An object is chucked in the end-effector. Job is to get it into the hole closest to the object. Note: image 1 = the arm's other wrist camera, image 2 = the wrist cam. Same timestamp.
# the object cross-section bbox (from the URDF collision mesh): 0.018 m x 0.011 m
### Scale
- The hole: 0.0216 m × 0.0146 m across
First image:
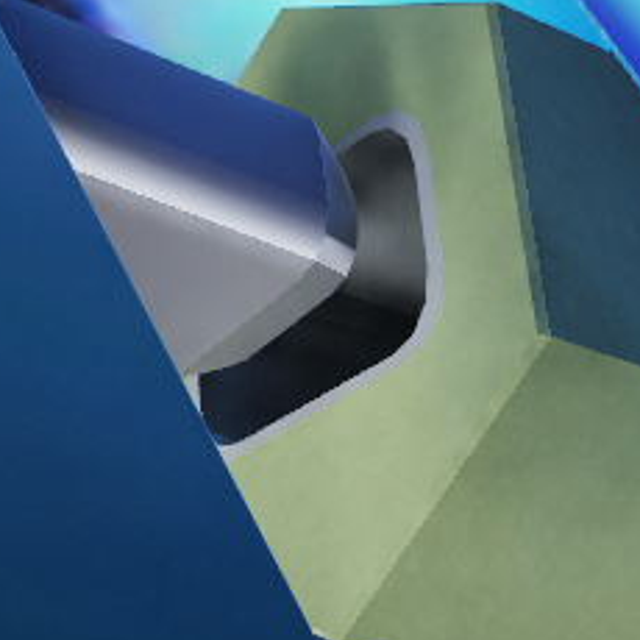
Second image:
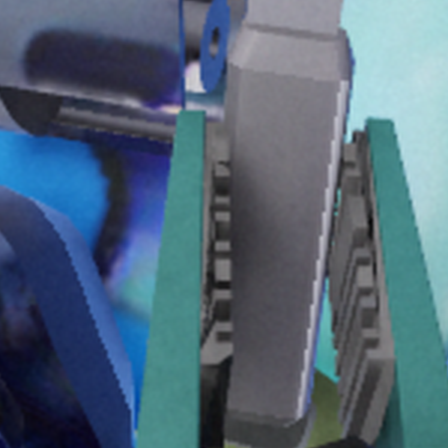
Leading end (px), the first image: [281, 269]
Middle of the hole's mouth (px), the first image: [302, 289]
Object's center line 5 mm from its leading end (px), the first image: [213, 244]
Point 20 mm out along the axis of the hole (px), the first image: [23, 199]
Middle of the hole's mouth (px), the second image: [248, 414]
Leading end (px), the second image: [258, 407]
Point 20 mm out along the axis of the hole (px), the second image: [255, 338]
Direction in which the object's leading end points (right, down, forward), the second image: [-0.08, 0.84, 0.54]
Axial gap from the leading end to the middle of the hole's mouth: 3.1 mm
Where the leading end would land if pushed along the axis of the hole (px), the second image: [257, 417]
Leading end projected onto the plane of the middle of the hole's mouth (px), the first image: [321, 282]

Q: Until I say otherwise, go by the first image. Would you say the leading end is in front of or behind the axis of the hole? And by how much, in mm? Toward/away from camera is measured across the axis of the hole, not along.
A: In front, 1.7 mm

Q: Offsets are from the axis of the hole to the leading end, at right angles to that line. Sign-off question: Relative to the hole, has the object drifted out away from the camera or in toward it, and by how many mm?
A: In toward the camera, 1.7 mm

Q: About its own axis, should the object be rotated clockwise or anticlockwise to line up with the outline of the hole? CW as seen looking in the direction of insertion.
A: Clockwise

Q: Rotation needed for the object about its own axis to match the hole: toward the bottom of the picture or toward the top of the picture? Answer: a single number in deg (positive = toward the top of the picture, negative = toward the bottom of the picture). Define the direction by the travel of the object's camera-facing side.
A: -5

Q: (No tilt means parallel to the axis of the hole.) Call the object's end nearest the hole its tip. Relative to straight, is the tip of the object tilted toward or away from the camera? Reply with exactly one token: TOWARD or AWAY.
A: TOWARD

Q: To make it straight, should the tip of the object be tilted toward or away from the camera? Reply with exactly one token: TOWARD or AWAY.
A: AWAY

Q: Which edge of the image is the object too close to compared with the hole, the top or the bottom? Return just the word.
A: top

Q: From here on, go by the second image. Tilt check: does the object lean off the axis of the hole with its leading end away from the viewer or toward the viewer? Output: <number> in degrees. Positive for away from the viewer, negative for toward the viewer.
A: -3

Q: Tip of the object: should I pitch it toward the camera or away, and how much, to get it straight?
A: Away, 3°
